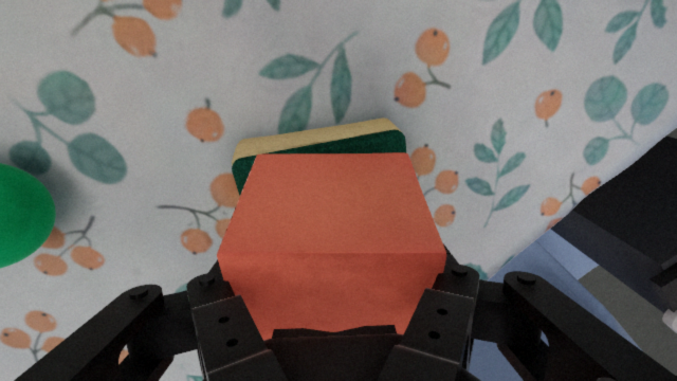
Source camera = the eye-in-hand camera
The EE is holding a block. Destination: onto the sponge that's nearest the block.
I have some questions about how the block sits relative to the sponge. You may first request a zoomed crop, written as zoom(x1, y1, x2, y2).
zoom(180, 40, 510, 370)
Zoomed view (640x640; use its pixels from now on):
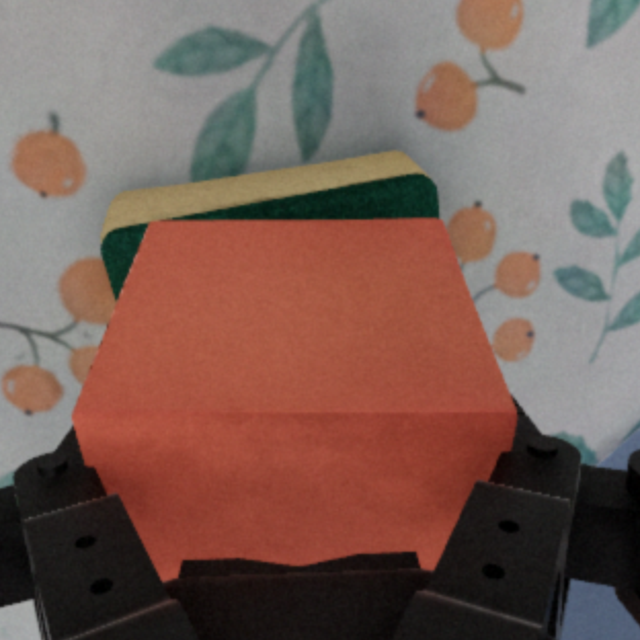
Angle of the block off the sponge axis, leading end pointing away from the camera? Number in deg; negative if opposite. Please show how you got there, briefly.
If it were straight, the block would be seen about 29° from end-on
It's seen about 36° from end-on
Its rear end leans 36 - 29 = 7° further from the camera, so its leading end points nearer to the camera
Answer: -7
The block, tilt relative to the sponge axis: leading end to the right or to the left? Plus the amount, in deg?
7° right
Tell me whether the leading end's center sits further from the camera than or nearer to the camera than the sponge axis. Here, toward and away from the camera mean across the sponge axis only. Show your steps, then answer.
Leading end at (299, 332), sponge at (287, 302)
Gap along the axis ≈ 36.1 mm
Pushed straight on, it lands at (286, 279)
Its miss has a component of 23.3 px nearer to the camera
Scale that way ≈ 2.82 px/mm
Offset = 23.3 / 2.82 = 8.3 mm
Answer: nearer
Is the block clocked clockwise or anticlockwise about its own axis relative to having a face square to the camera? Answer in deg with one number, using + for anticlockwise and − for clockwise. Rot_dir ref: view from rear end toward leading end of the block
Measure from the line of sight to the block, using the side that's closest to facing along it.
-1
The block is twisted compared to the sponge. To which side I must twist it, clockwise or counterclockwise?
Counterclockwise
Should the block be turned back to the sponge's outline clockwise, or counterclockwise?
counterclockwise
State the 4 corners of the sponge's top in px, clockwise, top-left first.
(93, 236), (439, 172), (451, 359), (150, 419)
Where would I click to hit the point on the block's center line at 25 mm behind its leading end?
(300, 394)
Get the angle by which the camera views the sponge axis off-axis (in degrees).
26
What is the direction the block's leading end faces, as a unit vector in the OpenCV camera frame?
[-0.03, -0.54, 0.84]
